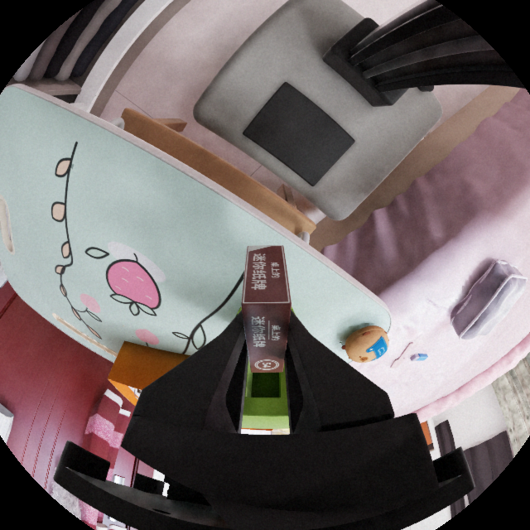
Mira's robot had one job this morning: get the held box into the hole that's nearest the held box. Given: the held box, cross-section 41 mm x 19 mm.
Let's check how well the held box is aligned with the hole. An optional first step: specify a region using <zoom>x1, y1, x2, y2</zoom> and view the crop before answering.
<zoom>140, 200, 370, 430</zoom>
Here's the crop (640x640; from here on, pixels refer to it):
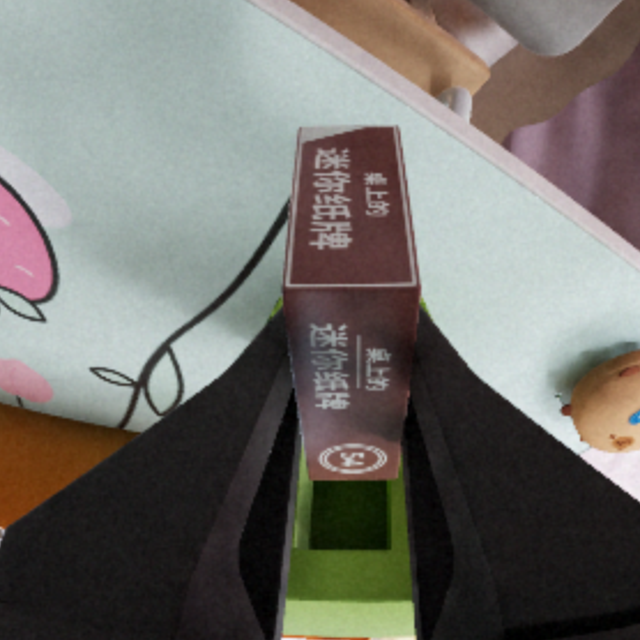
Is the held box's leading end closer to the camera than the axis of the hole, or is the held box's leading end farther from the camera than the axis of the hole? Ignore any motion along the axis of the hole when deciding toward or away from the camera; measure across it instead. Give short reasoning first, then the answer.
Leading end at [351, 401], hole at [345, 470]
Gap along the axis ≈ 26.1 mm
Pushed straight in, it lands at [354, 453]
Its miss has a component of 15.9 px farther from the camera
Scale that way ≈ 3.29 px/mm
Offset = 15.9 / 3.29 = 4.8 mm
Answer: Farther
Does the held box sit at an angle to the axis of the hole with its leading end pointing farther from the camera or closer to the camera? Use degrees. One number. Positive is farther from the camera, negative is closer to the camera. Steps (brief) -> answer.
If it were straight, the held box would be seen about 33° from end-on
It's seen about 32° from end-on
Its tail end leans 33 - 32 = 1° closer to the camera, so its leading end points farther from the camera
Answer: 1
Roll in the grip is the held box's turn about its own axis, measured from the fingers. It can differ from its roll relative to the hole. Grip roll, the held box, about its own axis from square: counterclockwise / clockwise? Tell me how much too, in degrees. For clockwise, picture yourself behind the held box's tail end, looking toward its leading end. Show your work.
Across its leading end, its midline runs from [310, 401] to [393, 400]
Square in the fingers, that would run from [310, 400] to [393, 401]
So it's rolled about 1° counterclockwise
Answer: Counterclockwise, 1°
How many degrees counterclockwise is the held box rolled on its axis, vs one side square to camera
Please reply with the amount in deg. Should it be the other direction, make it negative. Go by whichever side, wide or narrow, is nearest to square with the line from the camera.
0
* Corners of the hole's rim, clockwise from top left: [305, 398], [389, 398], [391, 550], [293, 548]
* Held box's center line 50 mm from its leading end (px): [350, 246]
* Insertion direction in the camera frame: [0.03, 0.81, 0.59]
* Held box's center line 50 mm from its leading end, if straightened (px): [344, 241]
